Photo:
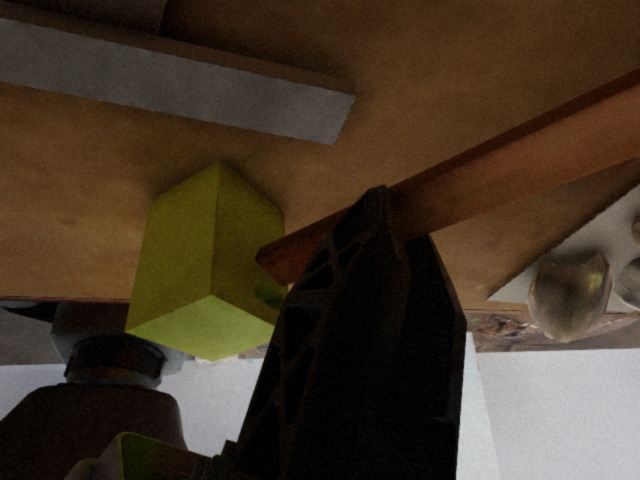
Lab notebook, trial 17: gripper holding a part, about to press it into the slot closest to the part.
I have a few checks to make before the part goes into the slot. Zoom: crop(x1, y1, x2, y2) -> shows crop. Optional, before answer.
crop(200, 200, 330, 330)
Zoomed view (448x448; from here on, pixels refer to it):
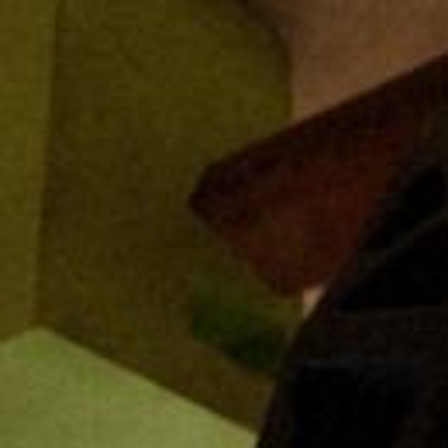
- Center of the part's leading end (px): (248, 231)
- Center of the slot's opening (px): (238, 330)
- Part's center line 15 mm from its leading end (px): (345, 190)
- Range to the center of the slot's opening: 15.6 cm
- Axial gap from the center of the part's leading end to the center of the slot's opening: 5.0 mm
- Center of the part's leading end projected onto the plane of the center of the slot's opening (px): (211, 246)
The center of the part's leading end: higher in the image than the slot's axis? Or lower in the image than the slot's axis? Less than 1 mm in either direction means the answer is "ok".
Higher
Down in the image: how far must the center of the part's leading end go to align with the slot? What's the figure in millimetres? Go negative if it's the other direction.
9.6
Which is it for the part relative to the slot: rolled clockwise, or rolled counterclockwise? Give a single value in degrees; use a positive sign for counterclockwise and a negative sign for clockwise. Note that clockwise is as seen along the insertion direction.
-22
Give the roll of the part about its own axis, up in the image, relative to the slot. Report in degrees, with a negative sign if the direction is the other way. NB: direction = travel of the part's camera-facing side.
22
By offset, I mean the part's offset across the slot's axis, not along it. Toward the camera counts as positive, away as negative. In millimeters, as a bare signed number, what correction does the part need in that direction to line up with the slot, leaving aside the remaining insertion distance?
1.2
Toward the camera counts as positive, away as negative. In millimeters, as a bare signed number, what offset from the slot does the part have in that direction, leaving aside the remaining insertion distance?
-1.2
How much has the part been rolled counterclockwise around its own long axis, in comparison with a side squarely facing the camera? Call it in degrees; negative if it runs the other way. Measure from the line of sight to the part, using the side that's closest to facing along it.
31
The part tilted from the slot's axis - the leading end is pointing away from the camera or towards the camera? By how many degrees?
14 deg away
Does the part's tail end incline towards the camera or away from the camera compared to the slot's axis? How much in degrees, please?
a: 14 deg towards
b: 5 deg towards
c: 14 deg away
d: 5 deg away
a
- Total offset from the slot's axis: 9.6 mm
